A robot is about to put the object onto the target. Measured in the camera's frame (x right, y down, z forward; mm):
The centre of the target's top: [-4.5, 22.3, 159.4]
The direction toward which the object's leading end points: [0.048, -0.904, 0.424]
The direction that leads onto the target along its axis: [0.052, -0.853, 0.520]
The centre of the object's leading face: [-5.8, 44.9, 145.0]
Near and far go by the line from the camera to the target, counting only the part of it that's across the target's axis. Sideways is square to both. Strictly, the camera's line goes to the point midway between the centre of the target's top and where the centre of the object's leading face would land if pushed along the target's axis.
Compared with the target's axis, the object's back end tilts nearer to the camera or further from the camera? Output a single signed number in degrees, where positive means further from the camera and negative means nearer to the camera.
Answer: 6
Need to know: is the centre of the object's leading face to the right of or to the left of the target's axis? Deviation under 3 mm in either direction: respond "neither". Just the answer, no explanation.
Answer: neither
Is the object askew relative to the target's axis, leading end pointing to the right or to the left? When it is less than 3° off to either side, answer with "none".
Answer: none
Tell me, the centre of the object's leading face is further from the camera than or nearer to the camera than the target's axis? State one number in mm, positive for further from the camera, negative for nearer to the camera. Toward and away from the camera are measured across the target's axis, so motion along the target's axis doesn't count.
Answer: -0.5
